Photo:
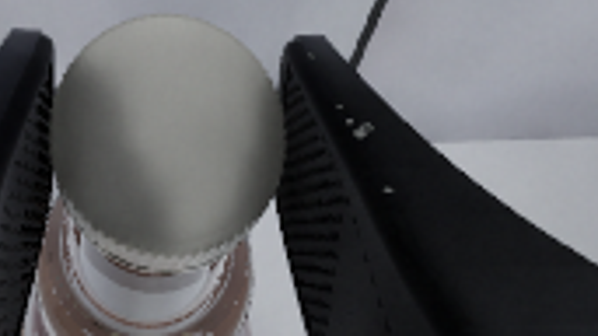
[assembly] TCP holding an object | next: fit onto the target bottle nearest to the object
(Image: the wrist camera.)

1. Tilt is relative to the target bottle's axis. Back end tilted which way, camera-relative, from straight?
Toward the camera.
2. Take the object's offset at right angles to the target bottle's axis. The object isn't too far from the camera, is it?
Yes, it is.
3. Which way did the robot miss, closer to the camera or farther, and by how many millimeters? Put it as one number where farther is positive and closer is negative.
+3.8 mm
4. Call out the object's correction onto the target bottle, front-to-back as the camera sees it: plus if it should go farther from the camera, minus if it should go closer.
-3.8 mm
